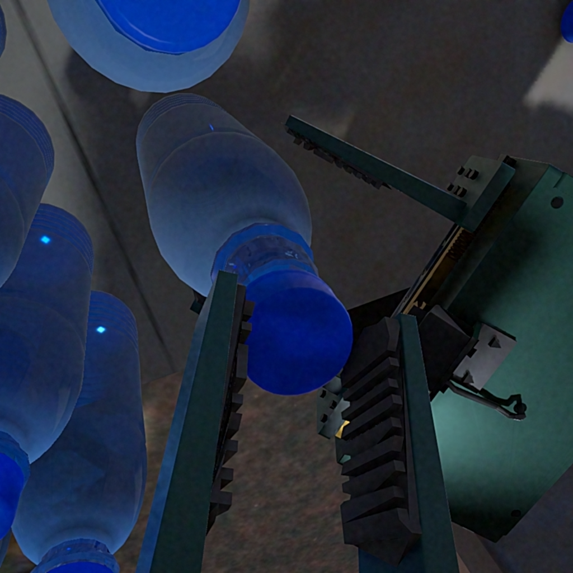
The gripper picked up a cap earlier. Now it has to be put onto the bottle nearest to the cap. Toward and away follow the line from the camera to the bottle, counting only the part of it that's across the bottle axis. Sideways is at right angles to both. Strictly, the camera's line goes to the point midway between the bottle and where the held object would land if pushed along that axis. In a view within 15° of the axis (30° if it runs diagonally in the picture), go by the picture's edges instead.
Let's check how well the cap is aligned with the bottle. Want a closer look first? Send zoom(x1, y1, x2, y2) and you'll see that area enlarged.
zoom(180, 200, 380, 400)
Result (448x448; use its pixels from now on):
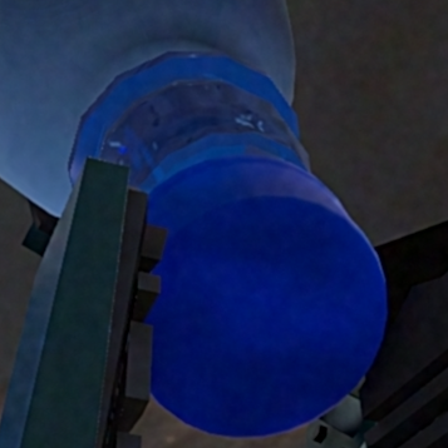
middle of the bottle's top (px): [224, 223]
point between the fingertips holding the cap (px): [273, 277]
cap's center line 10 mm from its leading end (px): [256, 312]
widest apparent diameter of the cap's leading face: 252 px
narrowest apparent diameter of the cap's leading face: 221 px
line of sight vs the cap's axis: 29 deg
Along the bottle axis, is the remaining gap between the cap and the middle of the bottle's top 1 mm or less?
no
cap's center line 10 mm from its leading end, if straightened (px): [262, 321]
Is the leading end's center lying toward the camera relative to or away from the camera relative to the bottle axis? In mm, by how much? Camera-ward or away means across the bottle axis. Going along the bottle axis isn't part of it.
away, 2.1 mm
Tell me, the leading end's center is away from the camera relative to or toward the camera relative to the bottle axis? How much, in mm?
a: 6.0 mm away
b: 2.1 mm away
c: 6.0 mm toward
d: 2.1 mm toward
b
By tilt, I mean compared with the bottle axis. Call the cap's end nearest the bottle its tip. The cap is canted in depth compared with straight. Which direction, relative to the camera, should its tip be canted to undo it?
Toward the camera
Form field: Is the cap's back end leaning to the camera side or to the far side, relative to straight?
The back end leans 8° to the camera side.
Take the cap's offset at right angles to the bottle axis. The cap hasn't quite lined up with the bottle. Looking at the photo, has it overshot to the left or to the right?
It has overshot to the left.
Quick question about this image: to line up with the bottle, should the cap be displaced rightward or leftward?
It should be displaced rightward.
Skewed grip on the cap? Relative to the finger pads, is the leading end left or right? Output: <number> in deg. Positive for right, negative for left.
-4
